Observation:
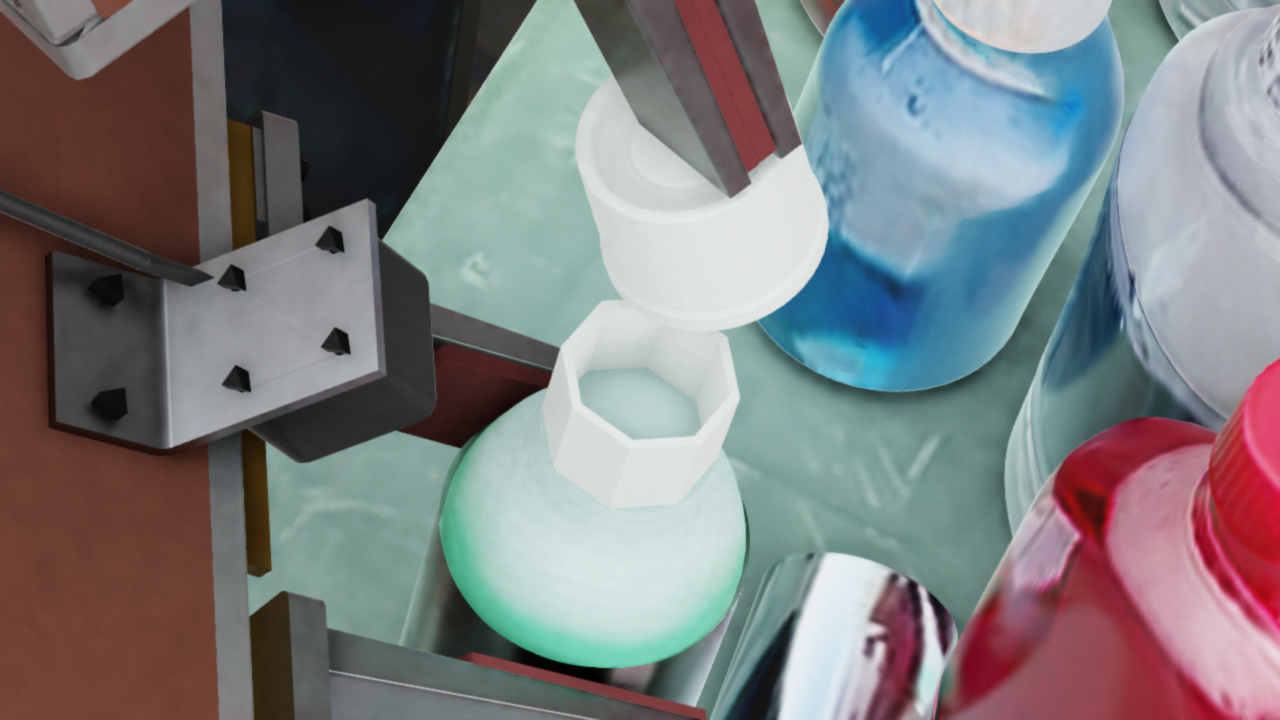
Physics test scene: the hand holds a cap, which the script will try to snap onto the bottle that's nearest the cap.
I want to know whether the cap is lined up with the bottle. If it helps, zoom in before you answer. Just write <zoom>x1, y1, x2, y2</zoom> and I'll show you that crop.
<zoom>460, 20, 970, 530</zoom>
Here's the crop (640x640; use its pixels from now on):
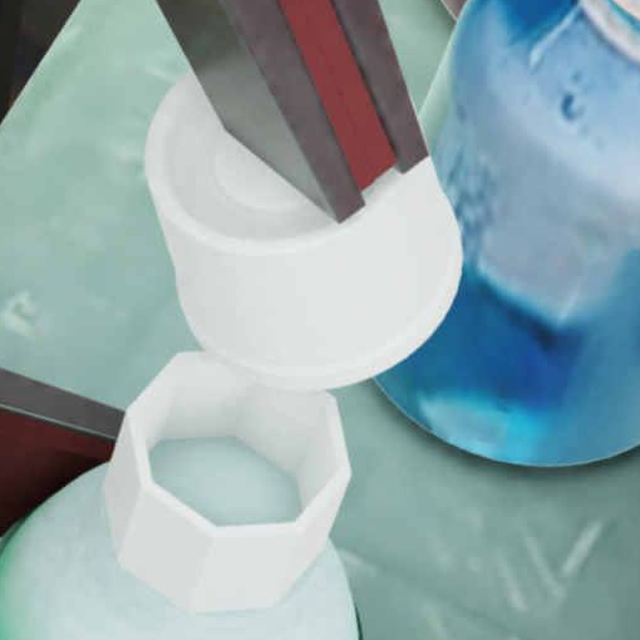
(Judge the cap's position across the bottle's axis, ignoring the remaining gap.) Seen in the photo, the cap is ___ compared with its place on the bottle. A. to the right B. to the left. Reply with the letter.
A
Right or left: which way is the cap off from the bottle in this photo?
It's off to the right.
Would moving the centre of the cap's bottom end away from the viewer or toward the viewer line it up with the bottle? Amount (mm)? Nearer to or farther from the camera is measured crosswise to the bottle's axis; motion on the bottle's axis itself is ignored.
Toward, 9.3 mm
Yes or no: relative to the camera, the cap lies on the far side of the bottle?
Yes
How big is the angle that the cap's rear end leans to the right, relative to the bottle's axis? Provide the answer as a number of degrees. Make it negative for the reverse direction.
-20.8
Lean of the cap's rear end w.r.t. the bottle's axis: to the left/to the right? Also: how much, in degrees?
Left, 20.8°
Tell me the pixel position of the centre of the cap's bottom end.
(323, 277)
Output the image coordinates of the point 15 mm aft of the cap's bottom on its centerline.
(298, 198)
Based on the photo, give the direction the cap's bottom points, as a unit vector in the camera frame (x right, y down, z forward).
[0.19, 0.54, 0.82]
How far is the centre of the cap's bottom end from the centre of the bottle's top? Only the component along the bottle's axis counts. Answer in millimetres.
22.5 mm
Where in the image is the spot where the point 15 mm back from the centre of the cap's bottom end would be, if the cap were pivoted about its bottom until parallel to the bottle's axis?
(349, 202)
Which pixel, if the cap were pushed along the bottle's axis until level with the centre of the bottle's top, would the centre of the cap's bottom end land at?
(285, 384)
